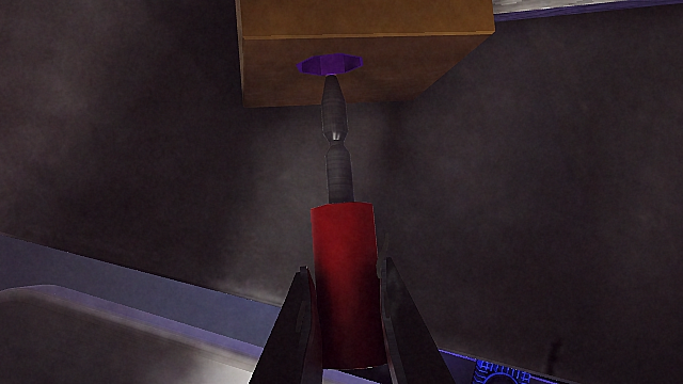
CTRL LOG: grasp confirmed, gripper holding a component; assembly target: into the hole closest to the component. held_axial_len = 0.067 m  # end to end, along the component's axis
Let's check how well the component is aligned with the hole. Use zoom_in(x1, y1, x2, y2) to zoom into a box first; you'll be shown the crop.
zoom_in(180, 0, 500, 320)
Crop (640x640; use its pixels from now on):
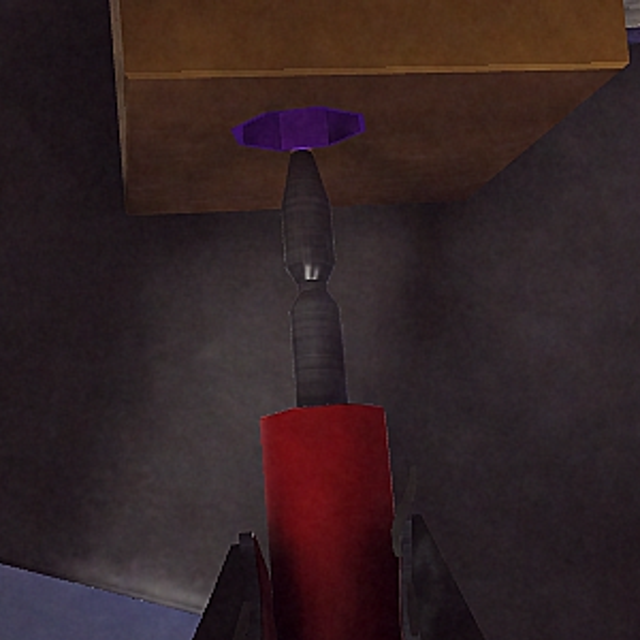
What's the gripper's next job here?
Tilt the component's rear end 7 degrees further from the camera, pivoting on its leading end. Move the component 7.9 mm further from the camera. Then push it straight in.
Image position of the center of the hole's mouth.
(299, 130)
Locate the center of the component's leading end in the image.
(301, 152)
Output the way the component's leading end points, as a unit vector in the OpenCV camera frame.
[-0.08, -0.98, 0.20]
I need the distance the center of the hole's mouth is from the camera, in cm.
14.4 cm
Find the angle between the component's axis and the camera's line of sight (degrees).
67
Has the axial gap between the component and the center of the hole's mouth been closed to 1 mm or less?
No
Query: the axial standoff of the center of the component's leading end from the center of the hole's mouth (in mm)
5.3
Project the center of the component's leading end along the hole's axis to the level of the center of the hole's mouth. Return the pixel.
(297, 110)
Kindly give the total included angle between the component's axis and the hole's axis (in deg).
7
